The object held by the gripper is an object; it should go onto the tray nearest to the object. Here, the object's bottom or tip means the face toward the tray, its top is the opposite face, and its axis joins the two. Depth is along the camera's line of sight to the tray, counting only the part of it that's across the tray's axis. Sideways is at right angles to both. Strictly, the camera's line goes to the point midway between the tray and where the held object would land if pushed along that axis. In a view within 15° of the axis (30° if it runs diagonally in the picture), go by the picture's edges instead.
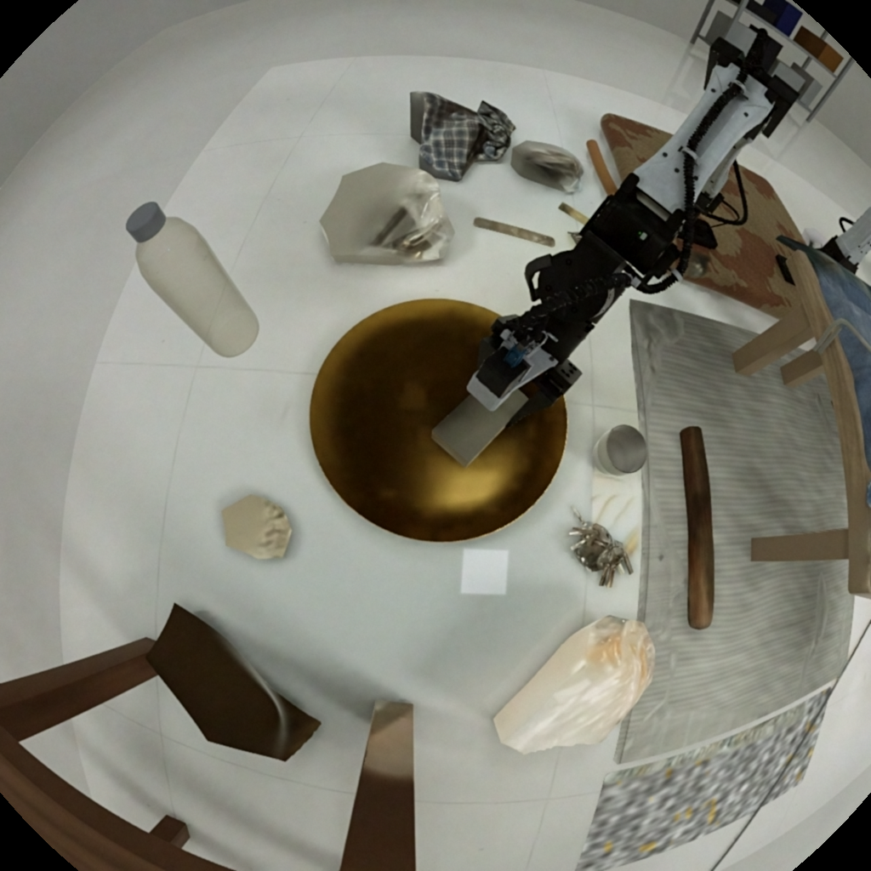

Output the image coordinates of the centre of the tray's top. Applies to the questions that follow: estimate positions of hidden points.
(467,416)
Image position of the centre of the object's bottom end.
(479,422)
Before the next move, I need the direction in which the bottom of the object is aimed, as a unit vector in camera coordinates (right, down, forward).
[-0.04, 0.27, 0.96]
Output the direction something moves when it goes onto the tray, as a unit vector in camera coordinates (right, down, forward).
[-0.03, 0.25, 0.97]
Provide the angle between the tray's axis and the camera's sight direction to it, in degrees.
18
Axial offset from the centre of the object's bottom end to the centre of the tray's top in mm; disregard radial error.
Hard to tell at this size: roughly 0 to 13 mm. A closer look would help.
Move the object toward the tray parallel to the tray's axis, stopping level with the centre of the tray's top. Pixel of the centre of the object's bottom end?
(478,423)
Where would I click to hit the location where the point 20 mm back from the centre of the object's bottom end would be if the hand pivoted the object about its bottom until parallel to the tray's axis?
(481,417)
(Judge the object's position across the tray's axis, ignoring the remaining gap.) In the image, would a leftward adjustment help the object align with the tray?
Yes
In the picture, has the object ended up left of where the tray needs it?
No
